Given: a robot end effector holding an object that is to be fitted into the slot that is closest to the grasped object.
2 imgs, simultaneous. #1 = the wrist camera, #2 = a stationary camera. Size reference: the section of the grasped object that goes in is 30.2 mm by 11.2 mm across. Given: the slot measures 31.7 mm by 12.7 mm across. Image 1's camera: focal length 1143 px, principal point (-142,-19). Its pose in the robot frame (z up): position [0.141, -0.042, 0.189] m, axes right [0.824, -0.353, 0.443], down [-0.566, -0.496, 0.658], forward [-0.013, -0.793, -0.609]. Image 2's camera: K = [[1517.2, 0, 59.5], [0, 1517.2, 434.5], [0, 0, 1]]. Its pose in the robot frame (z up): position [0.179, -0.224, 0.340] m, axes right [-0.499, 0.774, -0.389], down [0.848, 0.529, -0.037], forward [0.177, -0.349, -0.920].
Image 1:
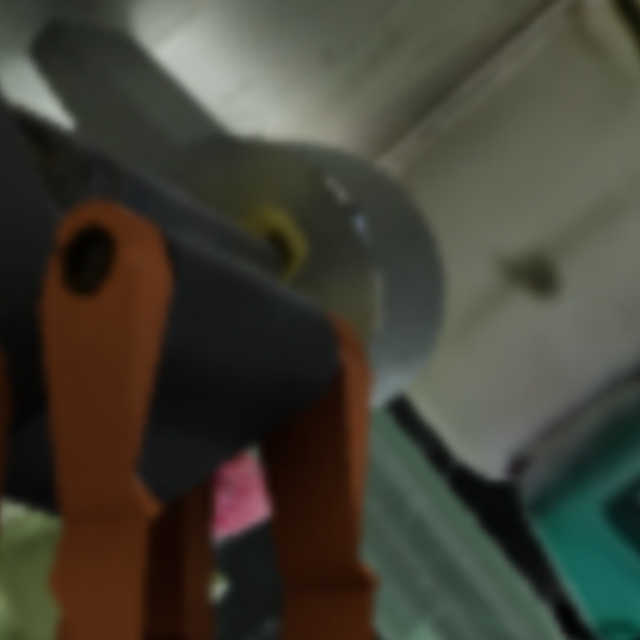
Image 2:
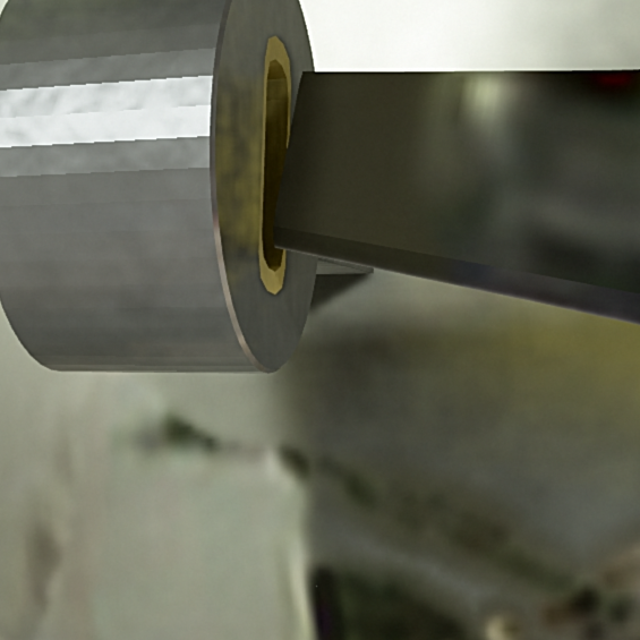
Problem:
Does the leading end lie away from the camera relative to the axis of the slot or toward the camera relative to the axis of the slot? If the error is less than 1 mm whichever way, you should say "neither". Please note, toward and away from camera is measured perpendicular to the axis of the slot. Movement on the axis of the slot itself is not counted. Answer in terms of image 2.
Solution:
neither
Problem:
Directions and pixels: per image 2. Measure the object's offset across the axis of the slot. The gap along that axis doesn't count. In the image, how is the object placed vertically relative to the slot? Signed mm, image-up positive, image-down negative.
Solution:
+1 mm
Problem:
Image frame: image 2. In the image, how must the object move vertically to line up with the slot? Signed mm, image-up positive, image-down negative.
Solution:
-1 mm
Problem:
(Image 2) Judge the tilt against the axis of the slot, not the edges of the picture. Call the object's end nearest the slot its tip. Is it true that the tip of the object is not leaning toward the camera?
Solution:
No
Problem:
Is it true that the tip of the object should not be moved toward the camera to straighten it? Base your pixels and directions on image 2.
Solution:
Yes
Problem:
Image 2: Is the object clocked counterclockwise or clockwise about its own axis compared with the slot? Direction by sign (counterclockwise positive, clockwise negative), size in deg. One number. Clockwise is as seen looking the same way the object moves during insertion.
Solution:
-15
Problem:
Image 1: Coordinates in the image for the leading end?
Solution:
(225,283)
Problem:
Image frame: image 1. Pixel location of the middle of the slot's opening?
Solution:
(232,280)
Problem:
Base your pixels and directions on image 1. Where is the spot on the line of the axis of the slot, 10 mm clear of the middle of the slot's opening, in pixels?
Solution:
(209,282)
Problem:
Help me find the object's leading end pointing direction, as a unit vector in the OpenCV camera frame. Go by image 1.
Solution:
[0.71, 0.32, 0.62]
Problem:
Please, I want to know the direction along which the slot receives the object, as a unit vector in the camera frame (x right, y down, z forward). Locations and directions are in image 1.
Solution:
[0.72, 0.14, 0.68]
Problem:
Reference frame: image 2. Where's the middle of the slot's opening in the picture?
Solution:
(275,166)
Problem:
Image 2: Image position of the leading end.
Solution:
(289,159)
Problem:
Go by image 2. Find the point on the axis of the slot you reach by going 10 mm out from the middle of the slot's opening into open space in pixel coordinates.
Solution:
(340,163)
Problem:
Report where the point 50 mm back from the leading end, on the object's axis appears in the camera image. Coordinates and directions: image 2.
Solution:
(636,194)
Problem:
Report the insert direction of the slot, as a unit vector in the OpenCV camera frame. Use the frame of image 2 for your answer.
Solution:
[-0.92, -0.02, 0.39]
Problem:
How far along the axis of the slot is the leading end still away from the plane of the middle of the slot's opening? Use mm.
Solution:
2 mm
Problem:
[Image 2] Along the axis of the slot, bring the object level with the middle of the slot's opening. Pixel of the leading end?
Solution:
(275,160)
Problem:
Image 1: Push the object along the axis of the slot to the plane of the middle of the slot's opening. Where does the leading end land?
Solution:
(230,282)
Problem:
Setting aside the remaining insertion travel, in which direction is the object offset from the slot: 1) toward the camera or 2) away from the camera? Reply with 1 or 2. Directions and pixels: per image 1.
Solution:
2
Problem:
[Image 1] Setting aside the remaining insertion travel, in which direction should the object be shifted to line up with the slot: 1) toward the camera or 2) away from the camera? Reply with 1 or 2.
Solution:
1
